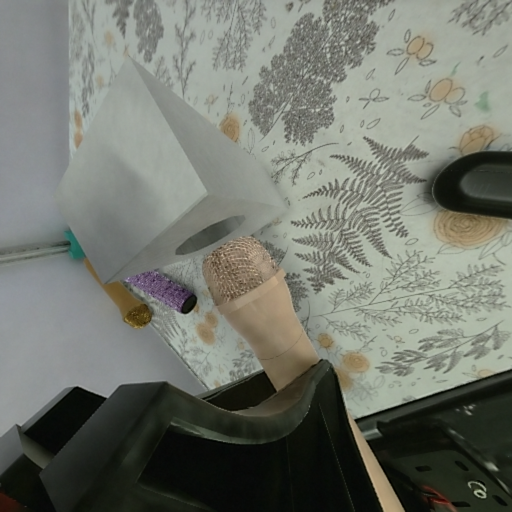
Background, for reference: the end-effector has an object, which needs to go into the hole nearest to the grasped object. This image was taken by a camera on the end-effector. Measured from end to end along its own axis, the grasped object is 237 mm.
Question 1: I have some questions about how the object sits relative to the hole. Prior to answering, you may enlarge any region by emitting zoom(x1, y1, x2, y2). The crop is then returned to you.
zoom(70, 150, 360, 440)
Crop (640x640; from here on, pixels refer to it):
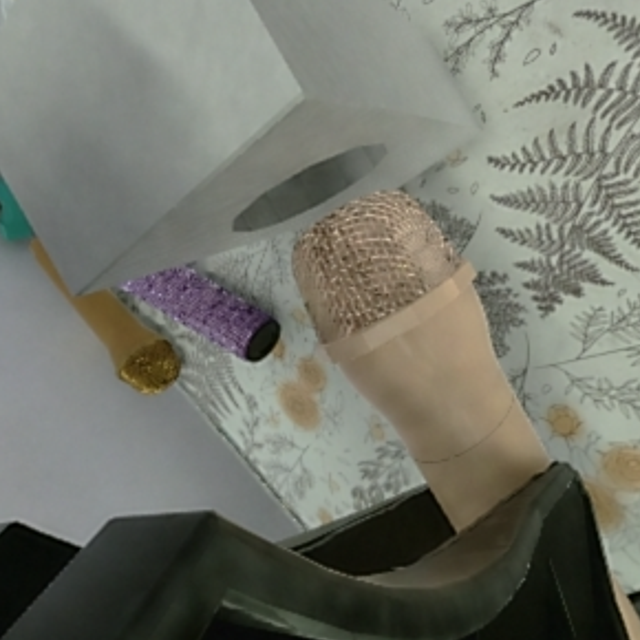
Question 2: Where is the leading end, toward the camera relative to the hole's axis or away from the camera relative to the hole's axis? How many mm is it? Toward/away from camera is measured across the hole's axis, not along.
Unclear from this view: probably between 8.0 mm toward and 6.0 mm away. A closer look or another angle would help.
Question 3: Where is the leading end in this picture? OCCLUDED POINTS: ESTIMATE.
(339, 207)
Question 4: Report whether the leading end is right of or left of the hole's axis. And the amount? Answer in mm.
4.1 mm right
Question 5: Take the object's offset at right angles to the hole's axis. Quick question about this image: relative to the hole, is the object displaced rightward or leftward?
It's displaced rightward.
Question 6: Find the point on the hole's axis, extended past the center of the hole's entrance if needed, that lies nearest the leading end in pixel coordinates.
(328, 215)
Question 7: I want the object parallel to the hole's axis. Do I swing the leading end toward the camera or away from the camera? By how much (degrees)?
0.5 deg away
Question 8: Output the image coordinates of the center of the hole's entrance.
(314, 190)
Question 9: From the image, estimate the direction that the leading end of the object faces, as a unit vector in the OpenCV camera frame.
[-0.50, -0.87, -0.01]
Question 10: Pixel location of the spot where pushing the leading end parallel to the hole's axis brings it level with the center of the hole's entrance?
(324, 181)
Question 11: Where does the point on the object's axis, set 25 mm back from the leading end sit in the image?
(381, 280)
